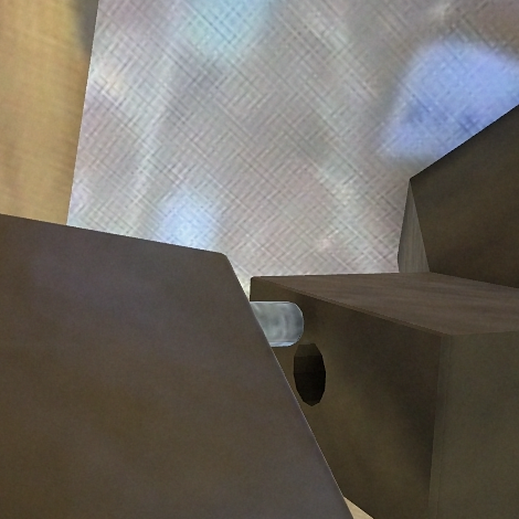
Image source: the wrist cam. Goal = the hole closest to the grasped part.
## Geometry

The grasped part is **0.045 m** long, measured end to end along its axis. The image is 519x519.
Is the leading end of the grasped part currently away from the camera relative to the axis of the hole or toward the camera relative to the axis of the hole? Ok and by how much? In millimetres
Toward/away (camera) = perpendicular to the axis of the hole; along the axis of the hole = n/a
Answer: Toward, 0.5 mm

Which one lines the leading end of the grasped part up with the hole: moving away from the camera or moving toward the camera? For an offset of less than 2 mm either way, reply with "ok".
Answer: ok

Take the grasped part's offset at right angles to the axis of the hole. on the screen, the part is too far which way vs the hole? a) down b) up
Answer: b

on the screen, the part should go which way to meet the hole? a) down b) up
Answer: a

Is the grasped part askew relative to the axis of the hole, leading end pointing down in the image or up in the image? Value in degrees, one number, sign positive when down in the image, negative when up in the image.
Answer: 1

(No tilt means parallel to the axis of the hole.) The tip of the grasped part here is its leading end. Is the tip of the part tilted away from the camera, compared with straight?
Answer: Yes
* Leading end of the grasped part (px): (292, 323)
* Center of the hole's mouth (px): (308, 372)
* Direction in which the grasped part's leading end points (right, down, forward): [0.85, 0.00, 0.53]
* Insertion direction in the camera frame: [0.93, -0.04, 0.37]
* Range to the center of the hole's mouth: 8.1 cm
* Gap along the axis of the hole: 1.8 mm
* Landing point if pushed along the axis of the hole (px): (307, 322)
